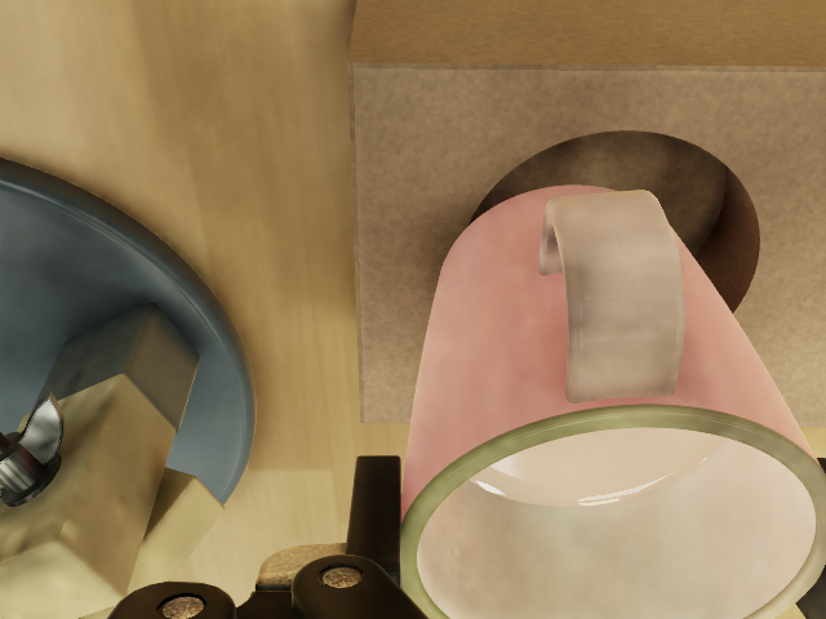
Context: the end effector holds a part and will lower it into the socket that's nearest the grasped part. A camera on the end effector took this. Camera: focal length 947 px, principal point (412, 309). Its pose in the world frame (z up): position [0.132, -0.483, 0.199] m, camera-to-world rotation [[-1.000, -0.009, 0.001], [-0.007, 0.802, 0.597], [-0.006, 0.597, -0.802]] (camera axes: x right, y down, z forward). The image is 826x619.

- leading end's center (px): (559, 283)
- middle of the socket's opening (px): (607, 266)
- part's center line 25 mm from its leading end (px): (576, 369)
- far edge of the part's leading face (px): (582, 365)
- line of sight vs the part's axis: 40.3°
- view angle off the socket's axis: 35.6°
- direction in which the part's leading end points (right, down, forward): [-0.01, -0.66, 0.75]
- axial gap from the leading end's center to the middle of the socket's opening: 2 mm
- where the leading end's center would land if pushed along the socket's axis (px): (558, 277)

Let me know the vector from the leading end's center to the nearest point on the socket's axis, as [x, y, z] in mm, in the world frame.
[-9.6, -2.8, 0.0]

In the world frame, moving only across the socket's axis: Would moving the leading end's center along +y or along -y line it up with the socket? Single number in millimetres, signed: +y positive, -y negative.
-3

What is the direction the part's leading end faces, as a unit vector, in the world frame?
[0.01, -0.08, -1.00]

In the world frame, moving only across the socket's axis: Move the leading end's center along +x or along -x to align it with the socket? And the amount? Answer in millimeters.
-x, 10 mm

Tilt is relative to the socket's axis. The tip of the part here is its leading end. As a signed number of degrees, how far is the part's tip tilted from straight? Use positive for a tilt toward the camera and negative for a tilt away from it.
+4.4°

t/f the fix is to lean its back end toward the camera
true
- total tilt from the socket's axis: 4.4°
